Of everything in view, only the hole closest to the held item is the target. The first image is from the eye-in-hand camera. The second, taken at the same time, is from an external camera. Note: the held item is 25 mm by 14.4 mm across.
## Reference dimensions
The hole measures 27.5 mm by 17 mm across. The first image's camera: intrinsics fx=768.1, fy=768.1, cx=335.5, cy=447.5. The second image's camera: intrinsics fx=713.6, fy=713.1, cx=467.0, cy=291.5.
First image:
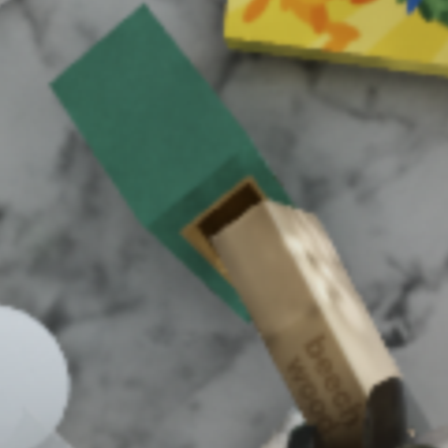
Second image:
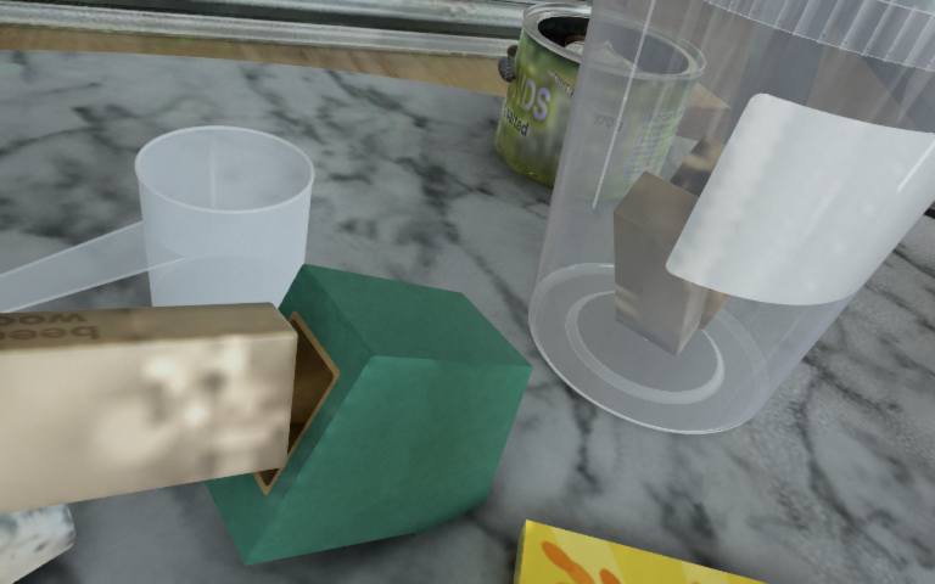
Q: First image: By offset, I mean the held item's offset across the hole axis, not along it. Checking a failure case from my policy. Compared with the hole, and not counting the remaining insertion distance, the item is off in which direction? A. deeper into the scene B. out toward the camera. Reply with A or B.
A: B
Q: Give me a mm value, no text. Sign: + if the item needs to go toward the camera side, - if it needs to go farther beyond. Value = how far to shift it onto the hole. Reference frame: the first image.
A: -9.5
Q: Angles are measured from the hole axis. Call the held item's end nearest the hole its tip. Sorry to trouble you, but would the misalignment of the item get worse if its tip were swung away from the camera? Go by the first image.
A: No
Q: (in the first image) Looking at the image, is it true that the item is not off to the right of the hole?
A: No
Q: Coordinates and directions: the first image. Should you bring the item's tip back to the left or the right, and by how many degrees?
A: The left, 9°
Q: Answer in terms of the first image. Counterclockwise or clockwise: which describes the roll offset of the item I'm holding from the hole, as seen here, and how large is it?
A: Counterclockwise, 16°.
